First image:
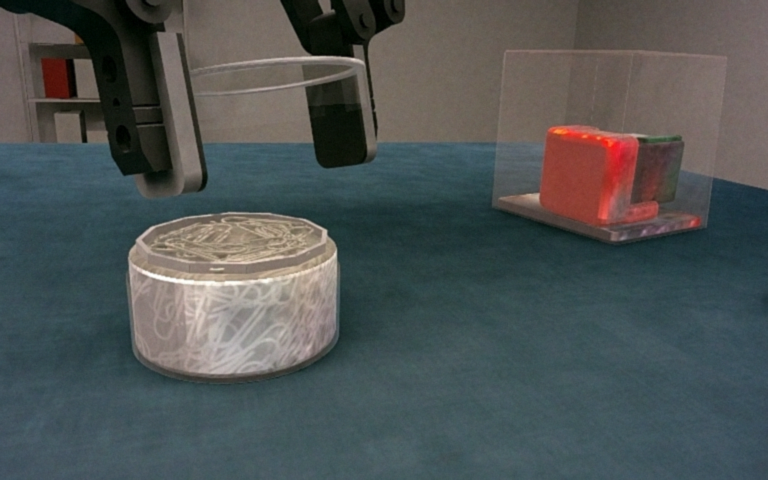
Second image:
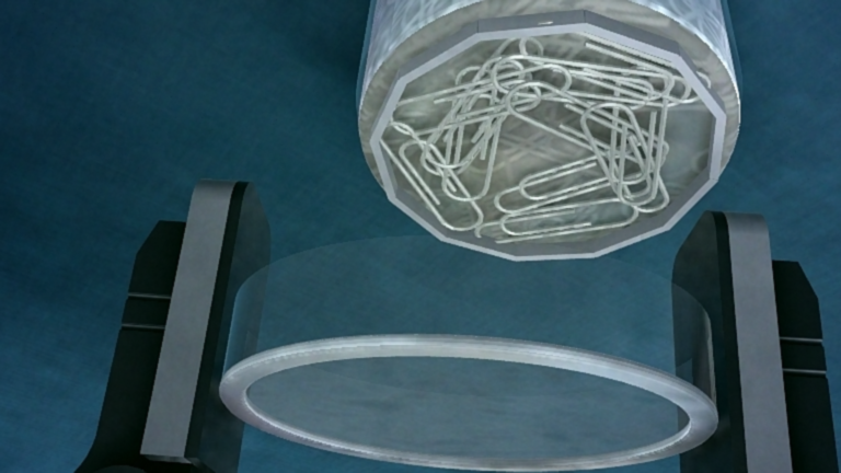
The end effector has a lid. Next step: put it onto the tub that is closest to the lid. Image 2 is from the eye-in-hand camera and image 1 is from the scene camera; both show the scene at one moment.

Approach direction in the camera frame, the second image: [0.07, -0.80, 0.60]
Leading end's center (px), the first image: [265, 118]
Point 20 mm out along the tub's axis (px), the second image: [545, 266]
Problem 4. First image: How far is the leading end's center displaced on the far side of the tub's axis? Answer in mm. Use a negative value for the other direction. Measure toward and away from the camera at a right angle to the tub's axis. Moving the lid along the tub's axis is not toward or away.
5.4
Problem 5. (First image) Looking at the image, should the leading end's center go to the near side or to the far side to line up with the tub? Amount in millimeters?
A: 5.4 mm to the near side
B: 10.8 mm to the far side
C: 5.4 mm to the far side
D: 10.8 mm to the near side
A
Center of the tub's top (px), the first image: [236, 234]
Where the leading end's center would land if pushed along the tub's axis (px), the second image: [477, 148]
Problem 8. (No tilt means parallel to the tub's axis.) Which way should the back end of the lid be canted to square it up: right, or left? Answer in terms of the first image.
It should be canted right.
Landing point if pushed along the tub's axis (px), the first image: [267, 228]
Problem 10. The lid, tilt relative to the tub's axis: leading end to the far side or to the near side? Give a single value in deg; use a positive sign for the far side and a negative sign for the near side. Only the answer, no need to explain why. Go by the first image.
-9
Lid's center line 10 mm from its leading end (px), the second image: [464, 408]
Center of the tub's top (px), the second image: [544, 161]
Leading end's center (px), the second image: [468, 334]
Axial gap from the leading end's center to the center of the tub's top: 33.1 mm
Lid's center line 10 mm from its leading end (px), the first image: [260, 83]
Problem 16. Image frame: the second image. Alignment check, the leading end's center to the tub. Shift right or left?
Right
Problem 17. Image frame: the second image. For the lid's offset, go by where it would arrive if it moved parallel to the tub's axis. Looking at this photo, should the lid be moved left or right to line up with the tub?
It should be moved right.
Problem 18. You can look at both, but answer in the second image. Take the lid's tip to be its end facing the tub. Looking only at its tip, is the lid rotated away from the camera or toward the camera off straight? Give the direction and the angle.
Toward the camera, 12°
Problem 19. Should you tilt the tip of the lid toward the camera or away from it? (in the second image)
away
